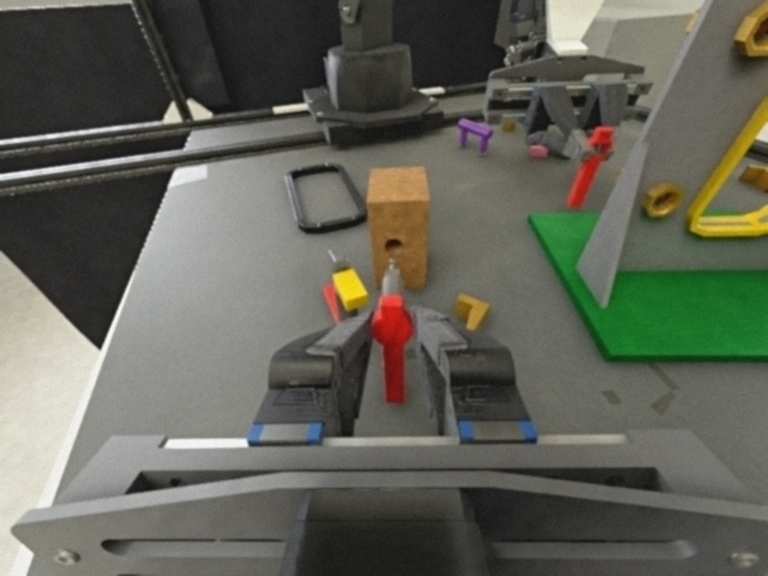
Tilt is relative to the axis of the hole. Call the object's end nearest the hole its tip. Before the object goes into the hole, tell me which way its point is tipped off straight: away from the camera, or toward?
Away

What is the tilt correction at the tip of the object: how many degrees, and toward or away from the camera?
12.2° toward the camera

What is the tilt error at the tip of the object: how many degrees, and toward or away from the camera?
12.2° away from the camera

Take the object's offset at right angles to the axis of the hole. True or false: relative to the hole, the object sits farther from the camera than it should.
True
